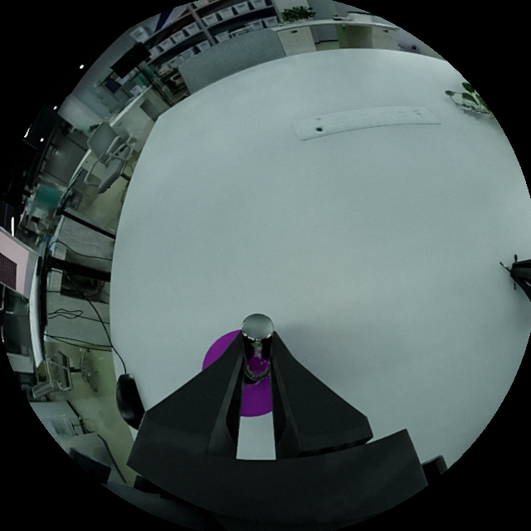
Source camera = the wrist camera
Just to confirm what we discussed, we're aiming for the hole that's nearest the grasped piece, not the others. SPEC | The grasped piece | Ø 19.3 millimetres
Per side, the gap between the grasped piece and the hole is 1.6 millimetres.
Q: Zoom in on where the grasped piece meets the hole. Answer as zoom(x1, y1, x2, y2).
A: zoom(190, 330, 300, 440)
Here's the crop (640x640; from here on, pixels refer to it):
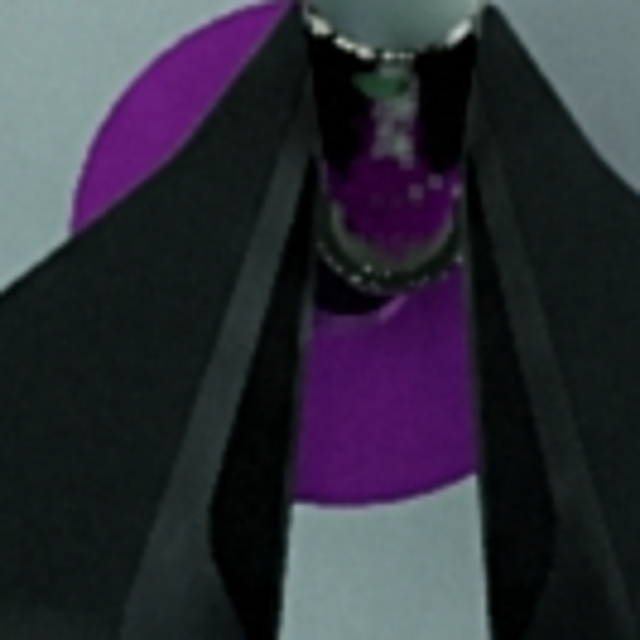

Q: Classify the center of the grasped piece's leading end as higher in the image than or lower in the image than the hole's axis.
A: Higher

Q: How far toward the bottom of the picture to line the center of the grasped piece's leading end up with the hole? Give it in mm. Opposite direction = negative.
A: 3.7
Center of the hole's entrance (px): [333, 251]
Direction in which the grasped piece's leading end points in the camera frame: [-0.04, 0.75, 0.66]

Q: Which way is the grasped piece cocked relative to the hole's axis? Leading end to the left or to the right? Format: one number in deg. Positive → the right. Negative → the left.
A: -1

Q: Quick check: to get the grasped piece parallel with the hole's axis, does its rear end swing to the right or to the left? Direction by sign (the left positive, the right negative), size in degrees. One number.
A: 1

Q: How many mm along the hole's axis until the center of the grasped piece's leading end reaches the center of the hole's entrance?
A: Hard to tell when looking along the axis: about 0 to 13 mm. A side view would settle it.
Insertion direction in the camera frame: [-0.02, 0.52, 0.85]

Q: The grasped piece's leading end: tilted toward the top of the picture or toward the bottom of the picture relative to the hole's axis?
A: Down
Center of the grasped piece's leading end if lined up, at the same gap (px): [330, 252]
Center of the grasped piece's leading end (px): [391, 226]
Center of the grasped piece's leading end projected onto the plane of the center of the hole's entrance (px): [392, 226]
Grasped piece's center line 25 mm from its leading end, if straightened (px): [386, 226]
